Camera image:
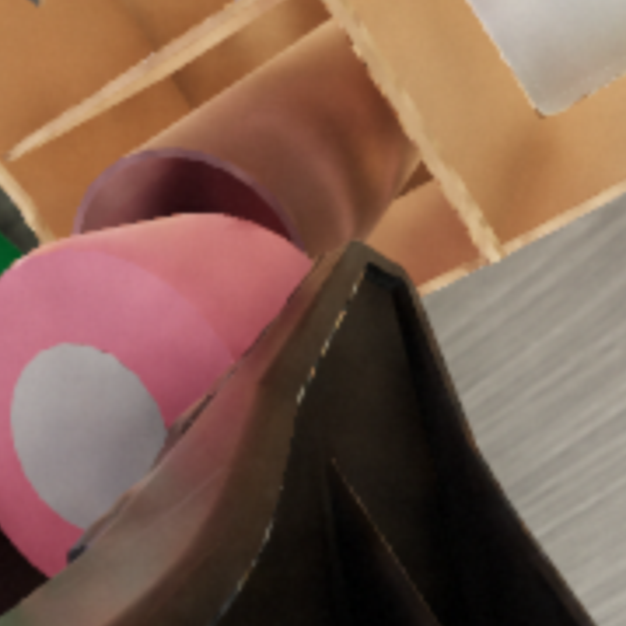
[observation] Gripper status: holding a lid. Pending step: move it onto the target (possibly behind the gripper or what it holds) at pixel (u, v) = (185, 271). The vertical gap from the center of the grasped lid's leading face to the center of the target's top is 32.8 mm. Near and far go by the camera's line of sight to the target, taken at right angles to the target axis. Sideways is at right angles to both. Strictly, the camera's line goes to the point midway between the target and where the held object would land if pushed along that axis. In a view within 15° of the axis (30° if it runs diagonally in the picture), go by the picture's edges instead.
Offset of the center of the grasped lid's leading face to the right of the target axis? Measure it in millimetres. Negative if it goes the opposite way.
13.6

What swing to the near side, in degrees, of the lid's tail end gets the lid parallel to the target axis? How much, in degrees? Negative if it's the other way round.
-3

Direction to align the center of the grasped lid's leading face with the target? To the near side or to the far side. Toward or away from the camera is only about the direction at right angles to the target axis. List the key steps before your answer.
Leading end at [212, 385], target at [185, 271]
Gap along the axis ≈ 32.8 mm
Pushed straight on, it lands at [295, 282]
Its miss has a component of 65.2 px to the near side
Scale that way ≈ 5.47 px/mm
Offset = 65.2 / 5.47 = 11.9 mm
Answer: far side

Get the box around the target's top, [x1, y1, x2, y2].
[70, 147, 312, 385]

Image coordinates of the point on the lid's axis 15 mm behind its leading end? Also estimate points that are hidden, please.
[141, 417]

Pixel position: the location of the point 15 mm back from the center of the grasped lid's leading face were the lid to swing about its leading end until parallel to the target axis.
[162, 446]
